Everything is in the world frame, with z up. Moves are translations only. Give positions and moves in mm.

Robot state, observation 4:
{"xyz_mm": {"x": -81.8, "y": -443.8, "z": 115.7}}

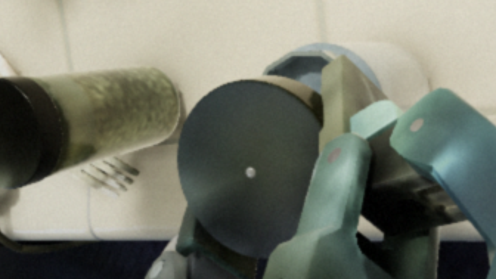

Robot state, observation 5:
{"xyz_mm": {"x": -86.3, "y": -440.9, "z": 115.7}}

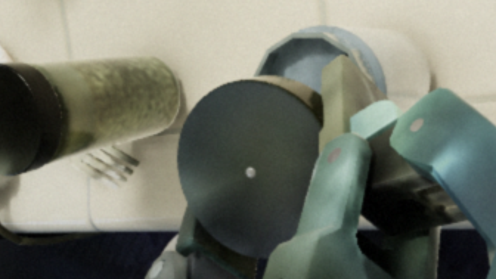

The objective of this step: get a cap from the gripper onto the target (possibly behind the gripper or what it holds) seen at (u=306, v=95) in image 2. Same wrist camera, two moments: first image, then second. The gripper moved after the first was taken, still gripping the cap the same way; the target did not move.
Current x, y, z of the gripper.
{"x": -86.3, "y": -440.9, "z": 115.7}
